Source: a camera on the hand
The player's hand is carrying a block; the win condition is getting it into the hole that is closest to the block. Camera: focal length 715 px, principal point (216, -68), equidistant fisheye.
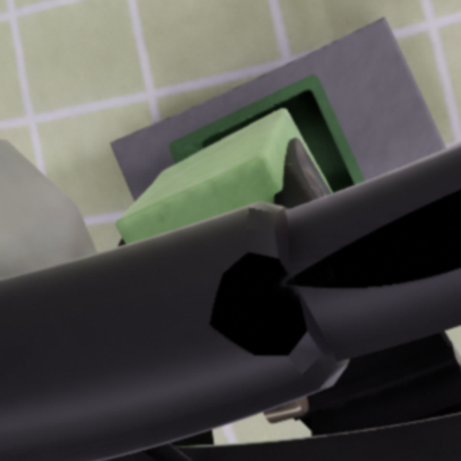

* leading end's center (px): (254, 200)
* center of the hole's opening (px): (272, 185)
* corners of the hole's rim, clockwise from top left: (177, 146), (310, 87), (371, 221), (234, 275)
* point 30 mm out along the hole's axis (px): (249, 206)

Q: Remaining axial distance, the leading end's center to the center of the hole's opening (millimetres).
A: Unclear from nearly end-on: probably 16 to 36 mm. A look from the side would help.
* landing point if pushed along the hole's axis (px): (270, 185)
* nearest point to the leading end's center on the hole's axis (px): (256, 199)

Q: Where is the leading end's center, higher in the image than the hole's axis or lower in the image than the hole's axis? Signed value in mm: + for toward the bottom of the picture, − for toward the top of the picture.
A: 0

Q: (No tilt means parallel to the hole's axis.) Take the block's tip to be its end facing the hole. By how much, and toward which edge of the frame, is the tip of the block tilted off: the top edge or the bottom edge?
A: 9° toward the top edge

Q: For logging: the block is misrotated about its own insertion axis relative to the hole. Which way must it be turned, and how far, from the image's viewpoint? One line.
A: clockwise 3 degrees

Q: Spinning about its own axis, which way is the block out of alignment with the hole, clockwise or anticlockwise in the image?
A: It's out anticlockwise.

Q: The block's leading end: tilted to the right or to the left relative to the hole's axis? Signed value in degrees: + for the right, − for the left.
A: -1
